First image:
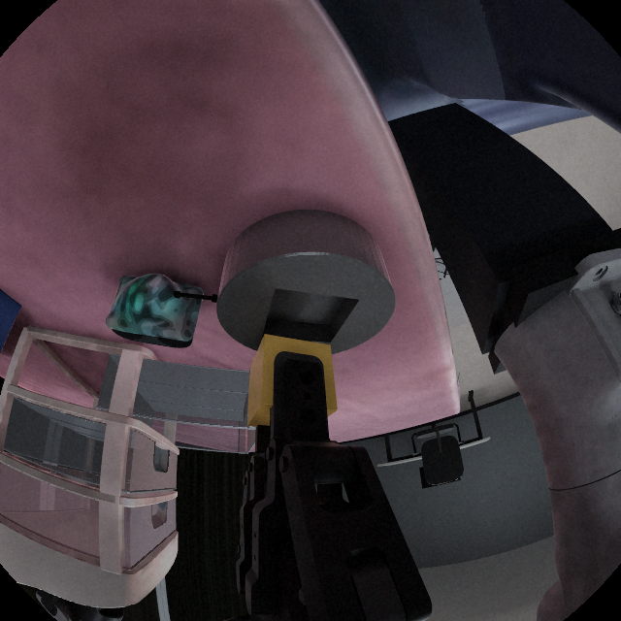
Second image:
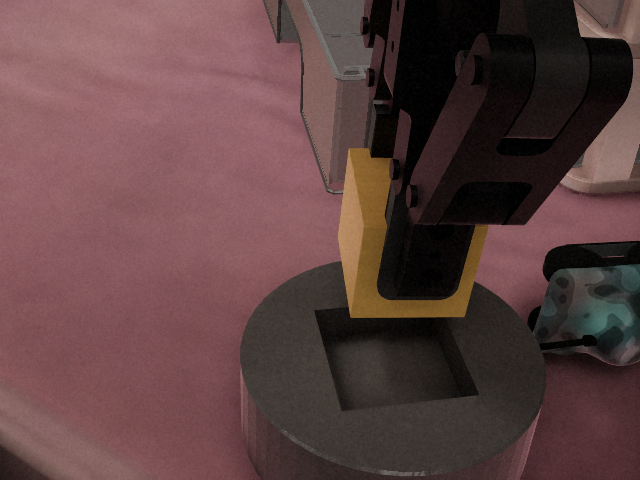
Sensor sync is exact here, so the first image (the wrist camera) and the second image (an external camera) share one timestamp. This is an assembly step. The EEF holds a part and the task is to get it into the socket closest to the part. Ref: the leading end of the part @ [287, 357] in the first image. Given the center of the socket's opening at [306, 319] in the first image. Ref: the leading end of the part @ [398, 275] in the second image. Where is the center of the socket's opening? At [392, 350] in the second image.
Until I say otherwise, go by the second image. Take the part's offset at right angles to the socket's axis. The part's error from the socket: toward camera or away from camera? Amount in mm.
Away from camera, 19.8 mm.
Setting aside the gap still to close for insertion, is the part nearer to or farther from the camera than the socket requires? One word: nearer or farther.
farther
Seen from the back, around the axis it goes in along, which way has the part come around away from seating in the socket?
Clockwise
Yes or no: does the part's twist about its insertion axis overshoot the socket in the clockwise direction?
Yes
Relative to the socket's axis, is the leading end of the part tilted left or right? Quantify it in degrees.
3° left
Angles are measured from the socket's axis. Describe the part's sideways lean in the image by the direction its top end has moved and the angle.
Right, 3°
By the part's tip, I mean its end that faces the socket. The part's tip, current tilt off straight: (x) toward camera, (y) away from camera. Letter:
y
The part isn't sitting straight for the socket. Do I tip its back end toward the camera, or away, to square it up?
Away
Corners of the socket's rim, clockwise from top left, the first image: [274, 288], [359, 299], [330, 342], [262, 336]
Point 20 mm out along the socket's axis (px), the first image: [309, 357]
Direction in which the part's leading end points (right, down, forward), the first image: [-0.05, -0.77, 0.64]
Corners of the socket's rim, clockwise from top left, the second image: [314, 310], [436, 298], [479, 395], [341, 411]
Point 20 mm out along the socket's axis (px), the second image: [399, 296]
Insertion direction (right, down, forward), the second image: [-0.04, 0.80, 0.60]
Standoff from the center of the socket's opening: 11.2 mm
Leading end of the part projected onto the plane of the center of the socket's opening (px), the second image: [394, 304]
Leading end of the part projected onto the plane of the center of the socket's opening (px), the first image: [287, 338]
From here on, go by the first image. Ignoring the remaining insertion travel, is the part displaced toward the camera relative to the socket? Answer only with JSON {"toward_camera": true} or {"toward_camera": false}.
{"toward_camera": false}
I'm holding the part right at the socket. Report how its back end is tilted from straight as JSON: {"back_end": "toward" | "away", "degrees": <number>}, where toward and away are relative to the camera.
{"back_end": "toward", "degrees": 4}
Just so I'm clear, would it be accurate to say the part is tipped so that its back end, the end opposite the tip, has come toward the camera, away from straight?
Yes
